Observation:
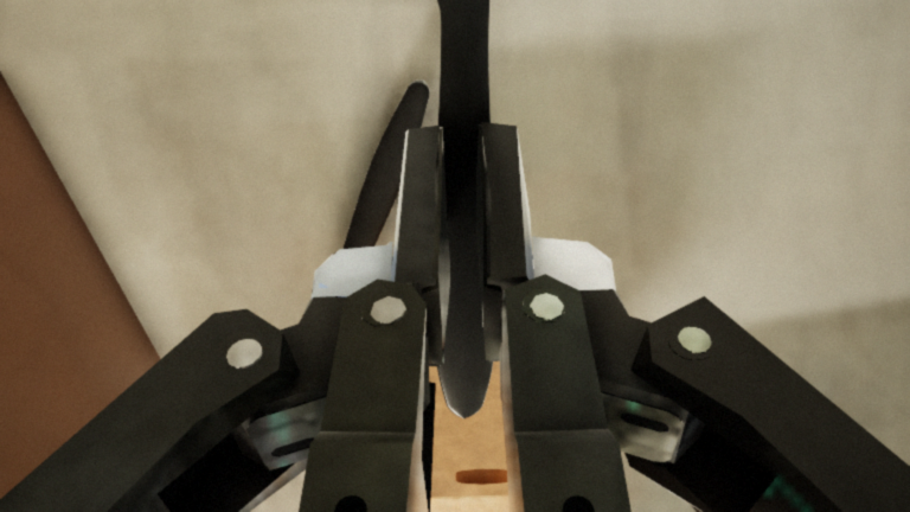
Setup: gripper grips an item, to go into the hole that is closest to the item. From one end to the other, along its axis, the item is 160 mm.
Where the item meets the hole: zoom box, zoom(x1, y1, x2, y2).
zoom(310, 182, 640, 512)
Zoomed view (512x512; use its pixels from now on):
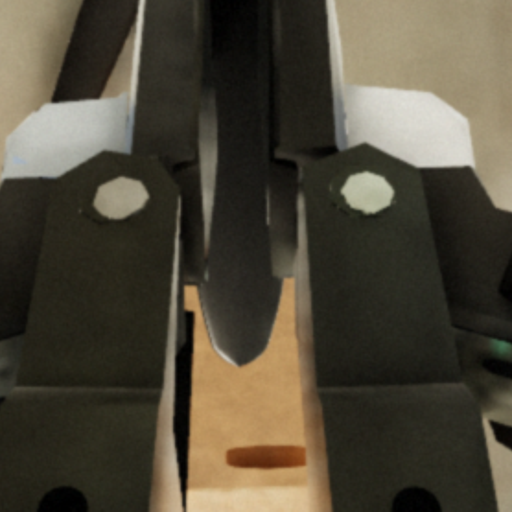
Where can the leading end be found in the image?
[239, 360]
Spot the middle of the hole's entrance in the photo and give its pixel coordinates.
[270, 456]
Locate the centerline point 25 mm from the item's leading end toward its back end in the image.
[238, 229]
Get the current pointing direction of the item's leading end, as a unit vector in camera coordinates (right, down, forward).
[0.02, 0.84, 0.55]
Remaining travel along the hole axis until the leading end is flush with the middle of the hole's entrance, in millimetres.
30.5 mm
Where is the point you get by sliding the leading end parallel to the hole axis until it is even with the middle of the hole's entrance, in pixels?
[245, 496]
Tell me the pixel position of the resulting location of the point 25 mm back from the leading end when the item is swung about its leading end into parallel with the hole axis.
[234, 229]
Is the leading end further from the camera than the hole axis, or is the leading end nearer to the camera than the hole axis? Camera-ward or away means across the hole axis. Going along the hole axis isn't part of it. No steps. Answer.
Nearer
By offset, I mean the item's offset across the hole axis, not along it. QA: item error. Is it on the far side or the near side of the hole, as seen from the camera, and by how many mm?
Near side, 8.0 mm
